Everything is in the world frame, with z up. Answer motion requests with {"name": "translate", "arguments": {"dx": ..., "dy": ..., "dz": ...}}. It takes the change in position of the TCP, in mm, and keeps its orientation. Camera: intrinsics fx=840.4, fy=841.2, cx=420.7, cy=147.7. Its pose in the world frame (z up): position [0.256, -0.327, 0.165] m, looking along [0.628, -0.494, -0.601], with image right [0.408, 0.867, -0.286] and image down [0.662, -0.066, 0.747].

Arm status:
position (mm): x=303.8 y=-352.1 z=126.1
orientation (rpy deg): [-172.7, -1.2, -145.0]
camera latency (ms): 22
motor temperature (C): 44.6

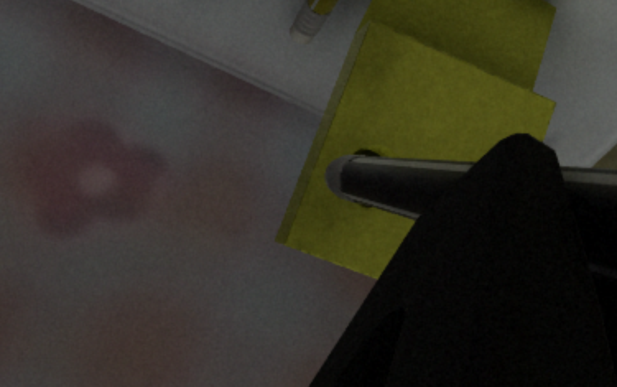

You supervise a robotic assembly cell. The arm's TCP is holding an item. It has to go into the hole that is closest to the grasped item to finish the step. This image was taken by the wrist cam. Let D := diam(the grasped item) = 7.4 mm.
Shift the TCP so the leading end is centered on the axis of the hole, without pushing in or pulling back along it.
{"name": "translate", "arguments": {"dx": 4.8, "dy": 5.9, "dz": -3.8}}
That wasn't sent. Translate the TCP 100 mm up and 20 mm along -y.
{"name": "translate", "arguments": {"dx": 0.0, "dy": -20.0, "dz": 100.0}}
